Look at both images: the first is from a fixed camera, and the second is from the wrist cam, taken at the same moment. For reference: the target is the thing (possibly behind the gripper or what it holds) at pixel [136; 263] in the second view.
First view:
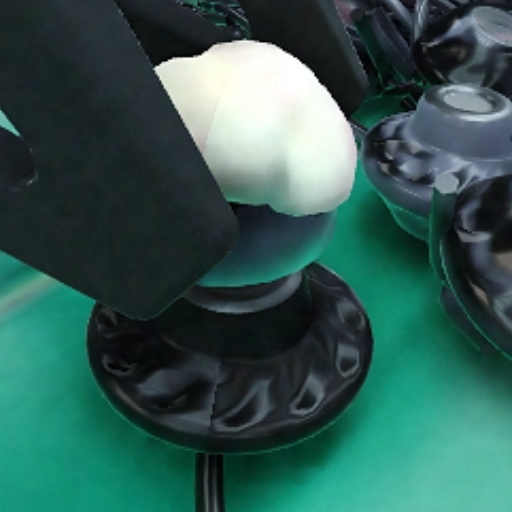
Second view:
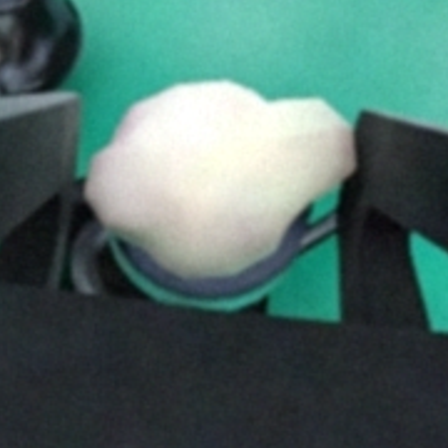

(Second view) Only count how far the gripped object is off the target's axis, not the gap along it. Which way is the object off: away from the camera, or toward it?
away

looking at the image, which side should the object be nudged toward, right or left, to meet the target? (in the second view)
left
